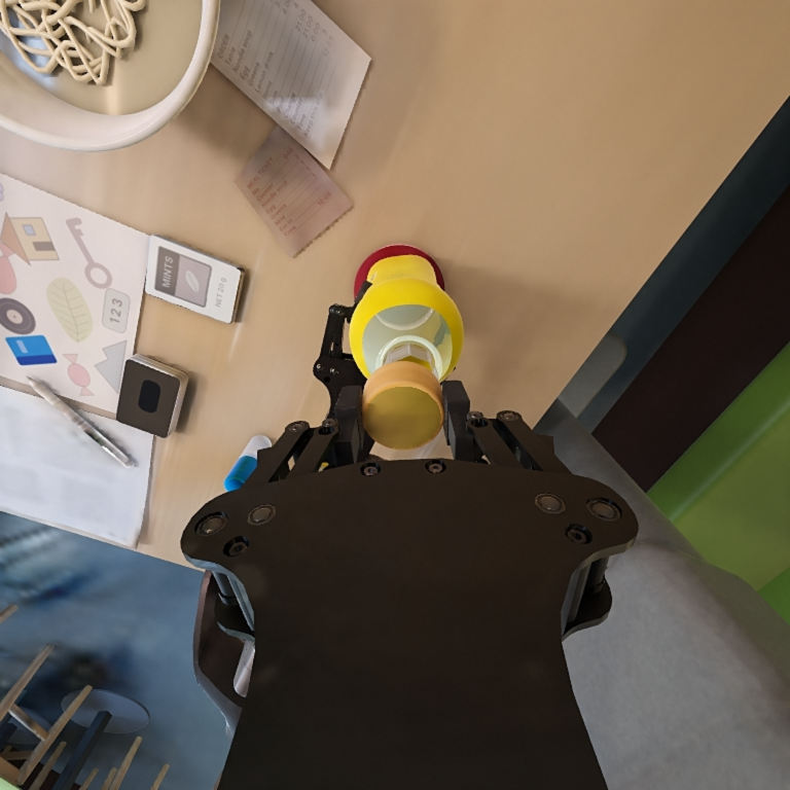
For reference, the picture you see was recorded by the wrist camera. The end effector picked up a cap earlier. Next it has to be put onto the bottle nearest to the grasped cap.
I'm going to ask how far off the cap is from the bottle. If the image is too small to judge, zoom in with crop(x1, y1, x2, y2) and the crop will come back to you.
crop(330, 320, 480, 470)
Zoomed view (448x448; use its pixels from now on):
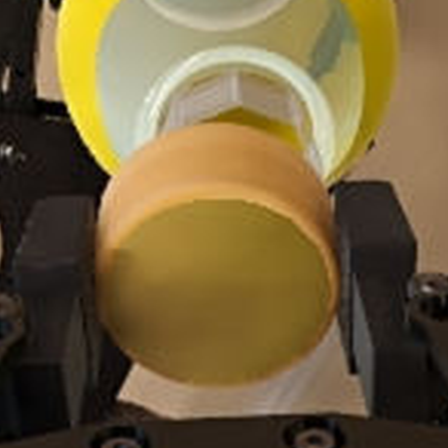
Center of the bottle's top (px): (238, 179)
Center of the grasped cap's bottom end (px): (215, 226)
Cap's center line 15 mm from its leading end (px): (217, 290)
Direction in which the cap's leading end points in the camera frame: [0.00, -0.52, 0.86]
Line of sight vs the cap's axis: 31°
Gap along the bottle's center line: 16.8 mm
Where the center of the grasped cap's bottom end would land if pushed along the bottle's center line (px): (213, 176)
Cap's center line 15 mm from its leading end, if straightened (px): (218, 281)
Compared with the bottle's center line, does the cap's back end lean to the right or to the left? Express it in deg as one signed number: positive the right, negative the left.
-1
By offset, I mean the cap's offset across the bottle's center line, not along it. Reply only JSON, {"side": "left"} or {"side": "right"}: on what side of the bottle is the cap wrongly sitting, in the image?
{"side": "left"}
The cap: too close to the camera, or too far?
Too close
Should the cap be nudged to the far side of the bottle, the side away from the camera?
Yes
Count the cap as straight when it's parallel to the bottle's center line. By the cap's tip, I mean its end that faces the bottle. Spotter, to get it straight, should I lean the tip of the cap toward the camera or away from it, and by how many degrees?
Away from the camera, 5°
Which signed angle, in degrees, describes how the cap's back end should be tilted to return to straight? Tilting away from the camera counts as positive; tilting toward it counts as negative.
-5°
